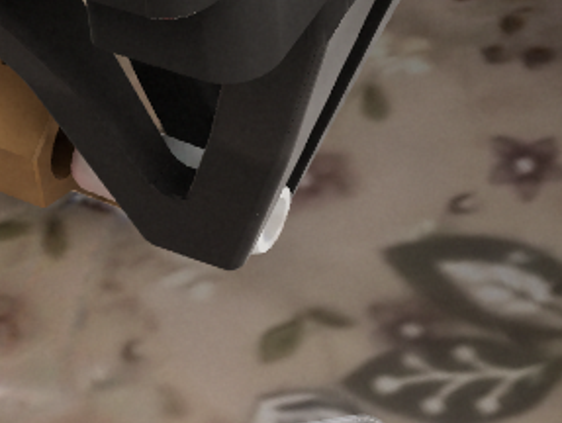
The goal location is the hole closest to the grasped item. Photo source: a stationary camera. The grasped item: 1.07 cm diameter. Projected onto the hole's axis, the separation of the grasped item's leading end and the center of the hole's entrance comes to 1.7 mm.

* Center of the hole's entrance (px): (74, 136)
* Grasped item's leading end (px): (88, 148)
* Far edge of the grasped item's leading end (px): (102, 153)
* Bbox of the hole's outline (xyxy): [51, 93, 96, 179]
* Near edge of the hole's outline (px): (57, 130)
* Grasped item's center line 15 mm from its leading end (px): (185, 185)
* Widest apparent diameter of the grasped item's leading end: 79 px
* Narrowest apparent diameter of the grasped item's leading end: 29 px
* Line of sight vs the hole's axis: 67.7°
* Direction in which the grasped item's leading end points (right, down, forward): [-0.83, -0.36, 0.44]
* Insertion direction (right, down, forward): [-0.83, -0.35, 0.44]
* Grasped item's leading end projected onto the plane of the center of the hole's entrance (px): (77, 144)
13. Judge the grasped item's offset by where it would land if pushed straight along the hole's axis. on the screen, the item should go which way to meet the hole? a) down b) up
b
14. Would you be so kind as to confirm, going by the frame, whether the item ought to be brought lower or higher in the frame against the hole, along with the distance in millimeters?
Higher, 0.8 mm
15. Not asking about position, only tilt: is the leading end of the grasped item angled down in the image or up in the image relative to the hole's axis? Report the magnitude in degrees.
0.4° up
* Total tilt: 0.5°
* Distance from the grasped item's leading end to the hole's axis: 0.0021 m
